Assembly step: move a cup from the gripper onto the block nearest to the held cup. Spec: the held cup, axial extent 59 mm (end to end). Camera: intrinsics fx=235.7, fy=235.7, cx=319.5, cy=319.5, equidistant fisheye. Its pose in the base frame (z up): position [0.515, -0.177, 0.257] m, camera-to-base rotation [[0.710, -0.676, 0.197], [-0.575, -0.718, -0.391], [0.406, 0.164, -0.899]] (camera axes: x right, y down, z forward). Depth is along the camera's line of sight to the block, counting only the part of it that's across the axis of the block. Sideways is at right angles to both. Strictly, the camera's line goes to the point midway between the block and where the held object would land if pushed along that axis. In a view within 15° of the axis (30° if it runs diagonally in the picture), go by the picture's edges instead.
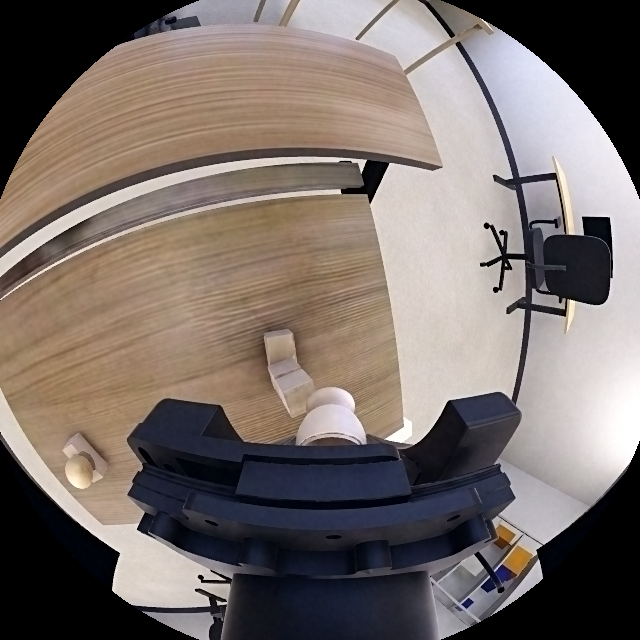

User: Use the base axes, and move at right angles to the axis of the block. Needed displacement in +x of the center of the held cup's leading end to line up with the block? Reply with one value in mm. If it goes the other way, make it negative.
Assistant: -13.4
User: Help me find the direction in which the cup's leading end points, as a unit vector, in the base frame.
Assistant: [0.38, -0.20, -0.90]
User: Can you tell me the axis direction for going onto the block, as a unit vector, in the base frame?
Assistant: [0.00, 0.00, -1.00]
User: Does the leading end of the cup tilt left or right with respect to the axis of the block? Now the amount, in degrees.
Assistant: Right, 23.7°
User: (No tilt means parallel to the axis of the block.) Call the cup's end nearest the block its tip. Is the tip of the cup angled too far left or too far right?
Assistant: Too far right
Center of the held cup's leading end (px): [330, 407]
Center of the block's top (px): [302, 400]
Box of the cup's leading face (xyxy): [306, 386, 354, 425]
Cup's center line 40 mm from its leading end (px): [331, 439]
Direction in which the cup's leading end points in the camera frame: [0.02, -0.26, 0.97]
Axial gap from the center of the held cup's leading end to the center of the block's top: 20.9 mm
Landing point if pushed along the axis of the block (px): [320, 396]
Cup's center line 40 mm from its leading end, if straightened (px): [355, 432]
